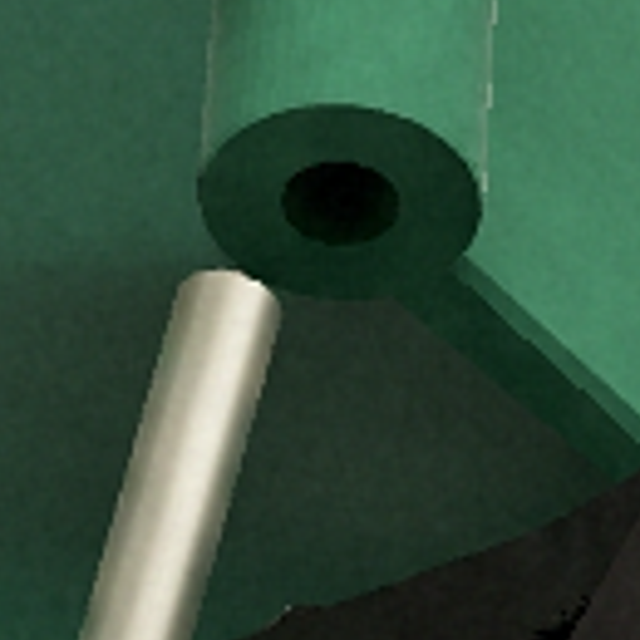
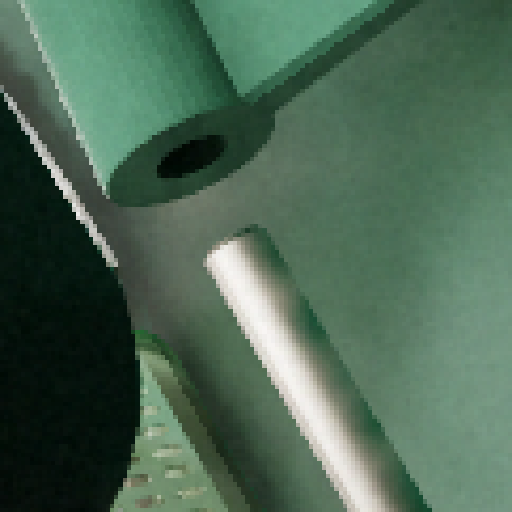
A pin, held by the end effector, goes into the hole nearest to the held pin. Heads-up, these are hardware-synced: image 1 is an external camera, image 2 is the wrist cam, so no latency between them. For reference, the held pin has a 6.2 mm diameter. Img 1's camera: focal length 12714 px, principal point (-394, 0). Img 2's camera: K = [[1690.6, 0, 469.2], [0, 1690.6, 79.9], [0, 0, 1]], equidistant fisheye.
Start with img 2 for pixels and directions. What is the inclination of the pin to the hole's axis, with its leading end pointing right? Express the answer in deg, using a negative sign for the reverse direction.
-4
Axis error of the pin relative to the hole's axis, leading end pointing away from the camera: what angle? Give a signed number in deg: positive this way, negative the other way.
-11
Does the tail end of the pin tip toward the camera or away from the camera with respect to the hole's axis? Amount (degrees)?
away, 11°
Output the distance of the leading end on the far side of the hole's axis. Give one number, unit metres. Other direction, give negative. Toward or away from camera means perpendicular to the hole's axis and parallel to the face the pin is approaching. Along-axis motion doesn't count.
0.0061
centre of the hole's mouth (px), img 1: (340, 203)
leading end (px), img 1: (231, 297)
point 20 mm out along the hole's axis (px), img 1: (322, 457)
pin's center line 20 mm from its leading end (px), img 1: (154, 572)
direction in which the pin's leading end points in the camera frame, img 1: [0.25, -0.76, 0.60]
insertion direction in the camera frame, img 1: [0.09, -0.70, 0.71]
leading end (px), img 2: (232, 239)
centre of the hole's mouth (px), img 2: (191, 157)
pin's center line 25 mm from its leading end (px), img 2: (374, 483)
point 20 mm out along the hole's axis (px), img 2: (289, 357)
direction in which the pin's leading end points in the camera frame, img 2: [-0.51, -0.84, 0.16]
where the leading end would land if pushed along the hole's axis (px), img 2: (203, 180)
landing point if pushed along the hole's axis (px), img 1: (237, 218)
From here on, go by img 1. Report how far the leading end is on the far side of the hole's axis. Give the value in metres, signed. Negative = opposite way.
0.0019
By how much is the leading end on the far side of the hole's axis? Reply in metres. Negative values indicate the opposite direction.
0.0019
